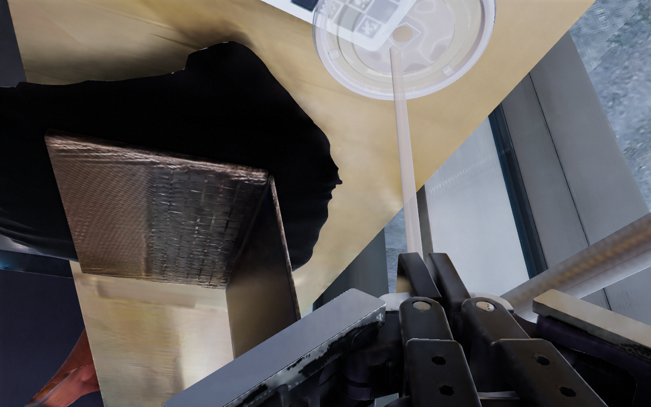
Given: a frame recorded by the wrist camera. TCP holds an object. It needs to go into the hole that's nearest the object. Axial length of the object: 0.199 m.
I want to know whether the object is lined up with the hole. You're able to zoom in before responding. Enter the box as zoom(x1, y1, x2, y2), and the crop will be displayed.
zoom(350, 0, 450, 100)
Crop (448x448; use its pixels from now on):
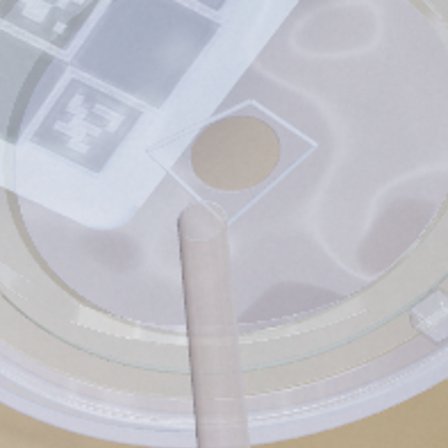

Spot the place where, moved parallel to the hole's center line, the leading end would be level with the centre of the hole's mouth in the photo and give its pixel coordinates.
(191, 142)

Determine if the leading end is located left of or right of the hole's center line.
Left

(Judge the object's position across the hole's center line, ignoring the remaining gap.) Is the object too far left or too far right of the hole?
left

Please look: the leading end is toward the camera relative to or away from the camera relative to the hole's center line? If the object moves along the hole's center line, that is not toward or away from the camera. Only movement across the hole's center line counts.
Toward

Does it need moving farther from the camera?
Yes.

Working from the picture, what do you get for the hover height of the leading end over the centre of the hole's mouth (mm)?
15.1 mm

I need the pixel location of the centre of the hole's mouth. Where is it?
(226, 165)

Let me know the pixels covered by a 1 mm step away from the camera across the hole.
6.6

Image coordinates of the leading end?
(201, 220)

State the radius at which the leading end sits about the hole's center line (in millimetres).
5.8 mm
